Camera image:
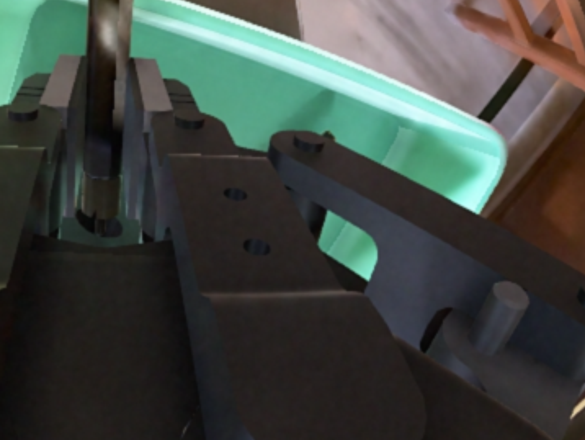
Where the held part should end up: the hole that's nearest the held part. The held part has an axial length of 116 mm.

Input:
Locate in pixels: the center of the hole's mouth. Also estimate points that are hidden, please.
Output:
(99, 222)

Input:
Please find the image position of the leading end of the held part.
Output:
(99, 235)

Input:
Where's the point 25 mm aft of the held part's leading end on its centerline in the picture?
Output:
(104, 144)

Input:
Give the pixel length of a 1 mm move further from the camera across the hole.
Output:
2.0

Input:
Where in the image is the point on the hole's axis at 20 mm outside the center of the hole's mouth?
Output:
(123, 160)

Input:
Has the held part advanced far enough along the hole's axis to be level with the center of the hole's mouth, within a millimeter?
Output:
yes

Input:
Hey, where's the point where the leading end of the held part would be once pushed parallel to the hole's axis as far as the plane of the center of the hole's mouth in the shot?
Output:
(98, 237)

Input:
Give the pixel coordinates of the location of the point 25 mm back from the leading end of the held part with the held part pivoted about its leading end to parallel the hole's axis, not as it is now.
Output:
(132, 153)

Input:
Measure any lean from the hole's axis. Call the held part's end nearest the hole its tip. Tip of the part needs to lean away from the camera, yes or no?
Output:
Yes

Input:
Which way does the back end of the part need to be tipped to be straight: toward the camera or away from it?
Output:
The back end needs to be tipped toward the camera.

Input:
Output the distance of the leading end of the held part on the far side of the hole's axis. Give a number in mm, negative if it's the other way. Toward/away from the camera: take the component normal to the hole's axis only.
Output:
-6.8

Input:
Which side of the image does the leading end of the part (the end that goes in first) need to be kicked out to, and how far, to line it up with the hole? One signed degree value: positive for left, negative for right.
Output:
16°

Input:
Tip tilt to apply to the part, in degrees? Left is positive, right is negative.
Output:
+16°
